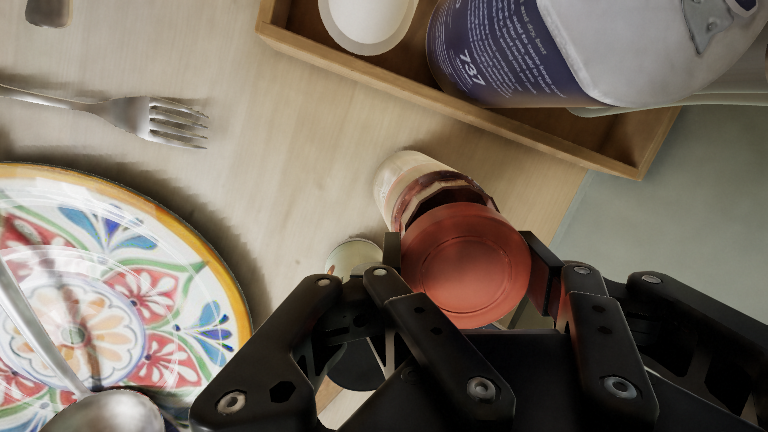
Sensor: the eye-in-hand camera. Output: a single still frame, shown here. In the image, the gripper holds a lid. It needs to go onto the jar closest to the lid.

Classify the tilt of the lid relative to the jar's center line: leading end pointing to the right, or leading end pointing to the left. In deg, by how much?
Right, 8°
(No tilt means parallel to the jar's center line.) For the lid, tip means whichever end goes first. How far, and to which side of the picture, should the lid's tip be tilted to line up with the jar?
8° to the left
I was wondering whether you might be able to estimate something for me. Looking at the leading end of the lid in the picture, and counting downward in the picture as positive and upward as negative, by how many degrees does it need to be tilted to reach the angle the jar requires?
+5°
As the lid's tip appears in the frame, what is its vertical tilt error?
Tip tilted up
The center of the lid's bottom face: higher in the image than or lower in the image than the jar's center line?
Lower
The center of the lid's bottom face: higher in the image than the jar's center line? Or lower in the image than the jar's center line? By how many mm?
Lower, 7.6 mm
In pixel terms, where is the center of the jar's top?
(454, 234)
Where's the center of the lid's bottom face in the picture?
(457, 259)
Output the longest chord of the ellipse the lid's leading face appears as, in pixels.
124 px
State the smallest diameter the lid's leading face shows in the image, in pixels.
106 px
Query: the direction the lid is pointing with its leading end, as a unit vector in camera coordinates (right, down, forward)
[0.00, -0.38, 0.92]
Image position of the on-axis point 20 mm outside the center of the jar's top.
(470, 251)
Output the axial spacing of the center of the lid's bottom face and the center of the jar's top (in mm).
10.9 mm
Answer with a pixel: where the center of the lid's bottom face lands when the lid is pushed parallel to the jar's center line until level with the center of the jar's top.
(450, 249)
